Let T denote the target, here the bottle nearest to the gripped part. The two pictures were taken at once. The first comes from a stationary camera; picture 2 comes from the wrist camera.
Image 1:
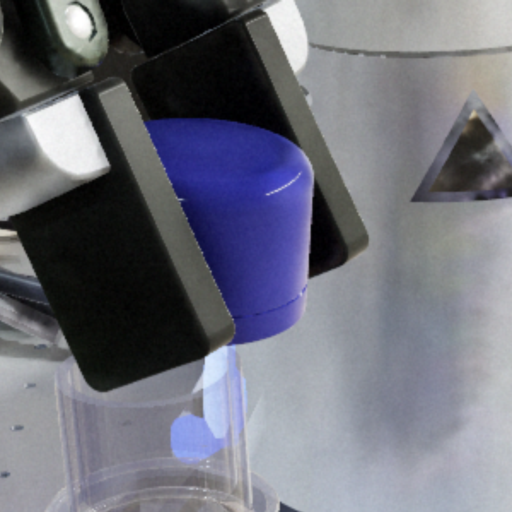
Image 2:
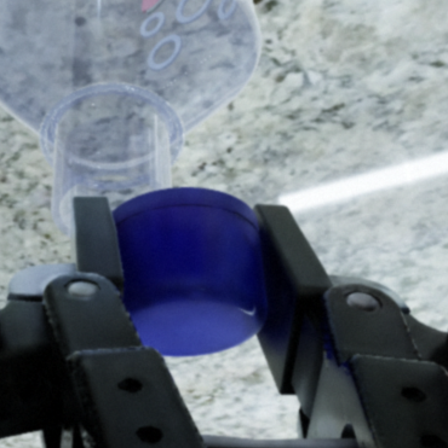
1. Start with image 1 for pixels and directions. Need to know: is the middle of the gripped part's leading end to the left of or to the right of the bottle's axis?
right
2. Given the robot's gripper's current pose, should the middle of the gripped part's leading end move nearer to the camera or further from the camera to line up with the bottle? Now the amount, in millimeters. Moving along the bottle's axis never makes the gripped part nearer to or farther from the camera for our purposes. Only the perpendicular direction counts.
12 mm nearer
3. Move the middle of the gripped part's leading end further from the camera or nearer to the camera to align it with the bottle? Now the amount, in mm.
12 mm nearer
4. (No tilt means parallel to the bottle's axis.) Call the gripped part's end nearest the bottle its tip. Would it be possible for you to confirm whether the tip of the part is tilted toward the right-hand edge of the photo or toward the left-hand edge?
It is tilted toward the left-hand edge.
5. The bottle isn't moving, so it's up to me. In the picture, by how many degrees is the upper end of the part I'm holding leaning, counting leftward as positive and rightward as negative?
-7°
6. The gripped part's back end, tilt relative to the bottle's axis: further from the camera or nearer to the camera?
nearer
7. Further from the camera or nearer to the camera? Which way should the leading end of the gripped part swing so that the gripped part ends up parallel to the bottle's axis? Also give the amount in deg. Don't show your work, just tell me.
3° nearer
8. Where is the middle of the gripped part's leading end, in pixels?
[191, 300]
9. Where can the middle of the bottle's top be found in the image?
[147, 369]
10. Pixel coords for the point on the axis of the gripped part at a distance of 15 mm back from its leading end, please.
[197, 198]
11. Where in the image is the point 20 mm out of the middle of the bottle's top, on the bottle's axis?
[134, 228]
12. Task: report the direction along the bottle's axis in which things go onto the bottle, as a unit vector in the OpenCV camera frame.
[0.10, 0.92, 0.37]
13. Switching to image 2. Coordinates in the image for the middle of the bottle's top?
[112, 211]
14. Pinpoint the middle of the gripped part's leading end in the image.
[178, 230]
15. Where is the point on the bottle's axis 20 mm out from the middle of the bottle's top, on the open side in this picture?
[112, 290]
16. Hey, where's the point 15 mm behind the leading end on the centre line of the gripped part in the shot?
[184, 296]
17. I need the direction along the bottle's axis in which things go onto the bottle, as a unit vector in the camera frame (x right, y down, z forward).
[0.03, -0.75, 0.66]
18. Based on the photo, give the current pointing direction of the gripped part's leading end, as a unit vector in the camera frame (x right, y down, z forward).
[0.00, -0.84, 0.55]
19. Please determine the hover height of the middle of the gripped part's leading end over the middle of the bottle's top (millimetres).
5
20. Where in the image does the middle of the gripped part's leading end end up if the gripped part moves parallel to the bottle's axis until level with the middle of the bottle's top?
[177, 212]
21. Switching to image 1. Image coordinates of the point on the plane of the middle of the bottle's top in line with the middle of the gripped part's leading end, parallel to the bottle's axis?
[194, 332]
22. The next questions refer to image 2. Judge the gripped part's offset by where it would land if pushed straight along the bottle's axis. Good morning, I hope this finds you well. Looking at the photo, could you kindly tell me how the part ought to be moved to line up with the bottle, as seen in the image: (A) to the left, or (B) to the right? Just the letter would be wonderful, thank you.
A
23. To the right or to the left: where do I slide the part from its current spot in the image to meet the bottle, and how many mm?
To the left, 13 mm
